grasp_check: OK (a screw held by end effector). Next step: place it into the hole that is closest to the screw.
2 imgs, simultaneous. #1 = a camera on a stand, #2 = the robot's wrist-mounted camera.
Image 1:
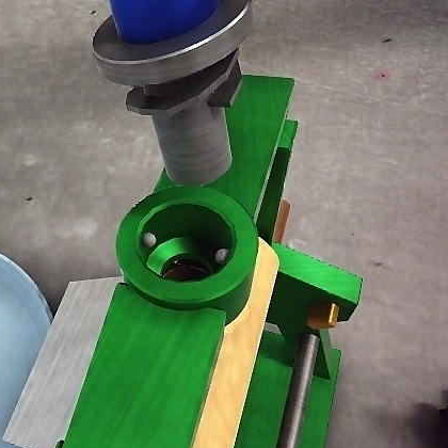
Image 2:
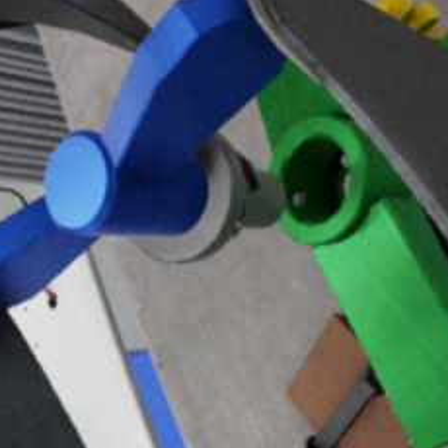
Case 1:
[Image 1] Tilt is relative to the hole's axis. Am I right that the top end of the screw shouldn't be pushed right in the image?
No
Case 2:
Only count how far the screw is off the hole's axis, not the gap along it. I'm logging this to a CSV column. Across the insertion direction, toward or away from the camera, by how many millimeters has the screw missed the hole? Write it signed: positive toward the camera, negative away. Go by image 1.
-4.8
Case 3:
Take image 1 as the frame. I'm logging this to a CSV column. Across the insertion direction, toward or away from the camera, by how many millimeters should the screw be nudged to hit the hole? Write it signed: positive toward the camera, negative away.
4.8
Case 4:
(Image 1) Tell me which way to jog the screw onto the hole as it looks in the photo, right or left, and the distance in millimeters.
Left, 3.5 millimeters
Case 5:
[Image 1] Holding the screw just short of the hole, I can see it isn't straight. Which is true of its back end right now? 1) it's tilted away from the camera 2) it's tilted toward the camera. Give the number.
1
